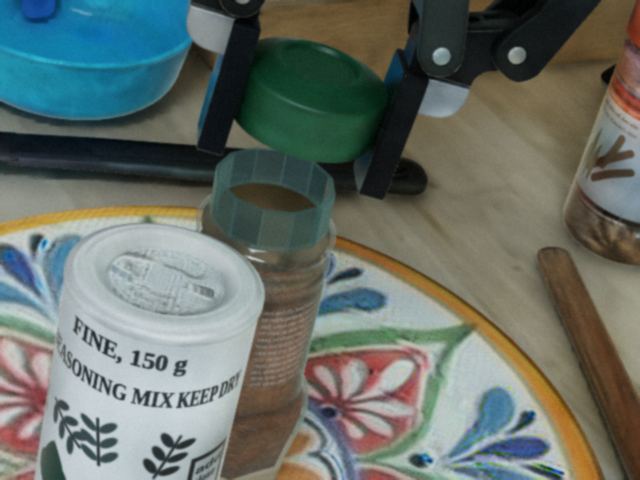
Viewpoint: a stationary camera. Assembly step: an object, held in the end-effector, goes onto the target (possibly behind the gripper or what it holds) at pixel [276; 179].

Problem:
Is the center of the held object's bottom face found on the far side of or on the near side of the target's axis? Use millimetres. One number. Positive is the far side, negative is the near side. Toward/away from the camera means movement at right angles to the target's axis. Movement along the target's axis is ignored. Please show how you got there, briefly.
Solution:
Leading end at (300, 122), target at (276, 179)
Gap along the axis ≈ 21.3 mm
Pushed straight on, it lands at (286, 187)
Its miss has a component of 5.2 px to the near side
Scale that way ≈ 1.91 px/mm
Offset = 5.2 / 1.91 = 2.7 mm
Answer: -2.7
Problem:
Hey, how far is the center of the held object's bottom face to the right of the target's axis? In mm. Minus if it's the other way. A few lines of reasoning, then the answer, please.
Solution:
Leading end at (300, 122), target at (276, 179)
Gap along the axis ≈ 21.3 mm
Pushed straight on, it lands at (286, 187)
Its miss has a component of 11.6 px right
Scale that way ≈ 3.55 px/mm
Offset = 11.6 / 3.55 = 3.3 mm
Answer: 3.3
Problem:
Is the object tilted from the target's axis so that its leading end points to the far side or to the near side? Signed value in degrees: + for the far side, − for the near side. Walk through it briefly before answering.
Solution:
Leading end at (300, 122)
10 mm back along its center line: (310, 91)
If it were straight, that would be at (306, 91)
The difference has a component of 0.8 px to the far side
At about 1.8 px/mm, that's 0.8 / 1.8 = 0.4 mm
Its top leans asin(0.4 / 10) = 2° that way, so its leading end points to the near side
Answer: -2
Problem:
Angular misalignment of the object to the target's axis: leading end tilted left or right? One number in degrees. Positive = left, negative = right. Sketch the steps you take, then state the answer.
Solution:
Leading end at (300, 122)
10 mm back along its center line: (310, 91)
If it were straight, that would be at (306, 91)
The difference has a component of 3.7 px right
At about 3.72 px/mm, that's 3.7 / 3.72 = 1.0 mm
Its top leans asin(1.0 / 10) = 6° that way, so its leading end points left
Answer: 6
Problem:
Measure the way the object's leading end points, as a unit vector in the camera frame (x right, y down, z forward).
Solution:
[-0.29, 0.80, 0.52]
